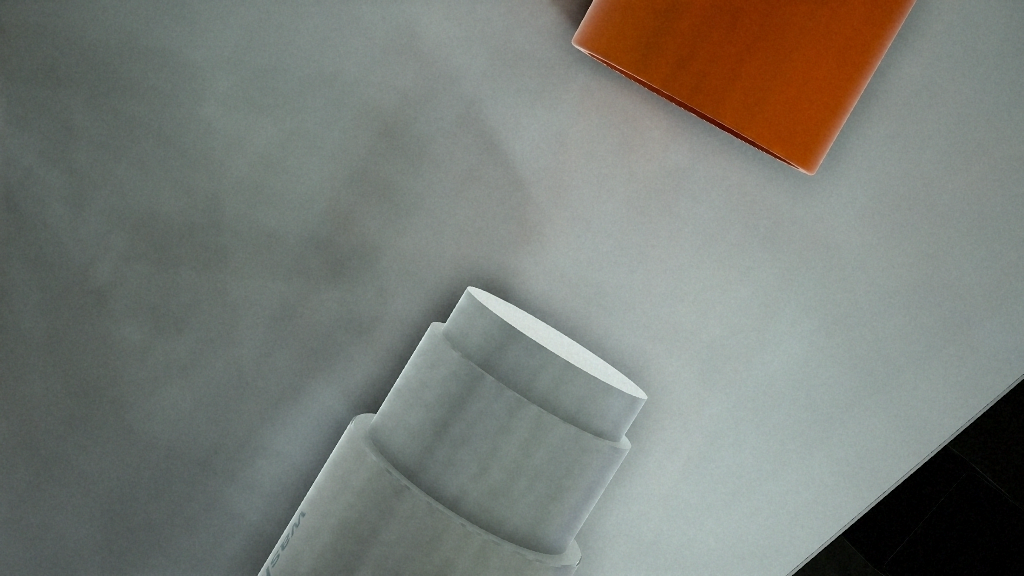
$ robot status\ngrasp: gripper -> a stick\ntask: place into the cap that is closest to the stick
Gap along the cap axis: 26.3 mm
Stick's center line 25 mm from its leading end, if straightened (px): [441, 547]
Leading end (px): [557, 341]
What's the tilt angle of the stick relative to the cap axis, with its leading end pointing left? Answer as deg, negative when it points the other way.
-2.3
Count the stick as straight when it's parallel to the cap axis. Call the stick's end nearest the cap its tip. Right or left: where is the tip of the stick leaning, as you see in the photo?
right
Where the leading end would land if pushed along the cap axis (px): [689, 108]
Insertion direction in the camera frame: [0.47, -0.86, -0.18]
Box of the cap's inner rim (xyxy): [582, 50, 799, 169]
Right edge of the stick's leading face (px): [647, 397]
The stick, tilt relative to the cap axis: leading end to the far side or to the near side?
Far side
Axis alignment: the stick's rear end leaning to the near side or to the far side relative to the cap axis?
Near side
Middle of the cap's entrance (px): [690, 109]
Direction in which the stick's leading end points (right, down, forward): [0.52, -0.85, -0.08]
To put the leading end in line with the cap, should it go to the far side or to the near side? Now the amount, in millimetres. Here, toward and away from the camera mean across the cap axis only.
Hard to tell from this view: probably between 4.0 mm to the near side and 14.0 mm to the far side. A closer look or another angle would help.
